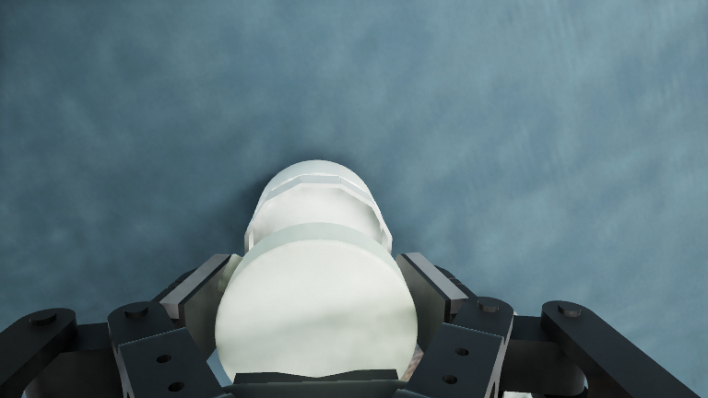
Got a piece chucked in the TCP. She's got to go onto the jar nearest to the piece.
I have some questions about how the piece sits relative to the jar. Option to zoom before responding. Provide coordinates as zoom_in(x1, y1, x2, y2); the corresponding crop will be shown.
zoom_in(110, 28, 480, 398)
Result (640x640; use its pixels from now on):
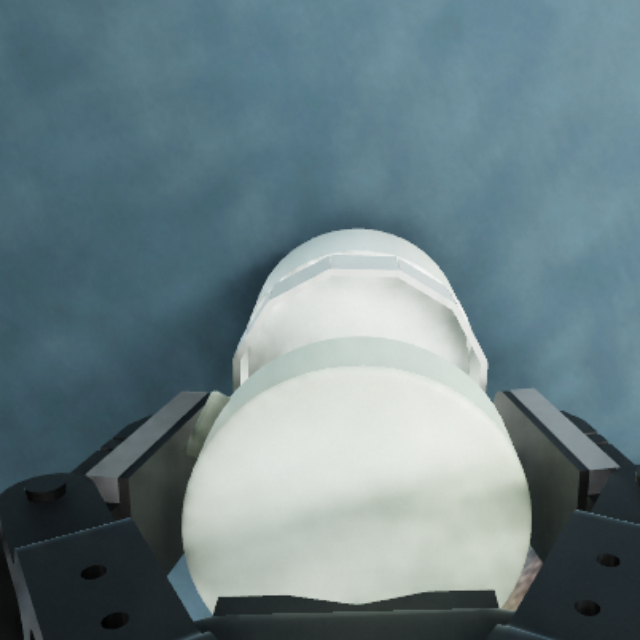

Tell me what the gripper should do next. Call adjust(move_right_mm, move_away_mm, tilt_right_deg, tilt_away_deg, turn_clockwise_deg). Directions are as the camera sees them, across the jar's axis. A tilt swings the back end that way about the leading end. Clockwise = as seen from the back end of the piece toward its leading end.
adjust(1.1, -6.6, 1, 0, 0)
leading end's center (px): (359, 483)
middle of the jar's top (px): (361, 392)
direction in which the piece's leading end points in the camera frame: [-0.07, -0.25, 0.96]
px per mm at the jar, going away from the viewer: 4.7
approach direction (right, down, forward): [-0.10, -0.26, 0.96]
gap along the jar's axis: 25.2 mm
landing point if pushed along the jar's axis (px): (357, 423)
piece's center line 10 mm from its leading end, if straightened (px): (361, 513)
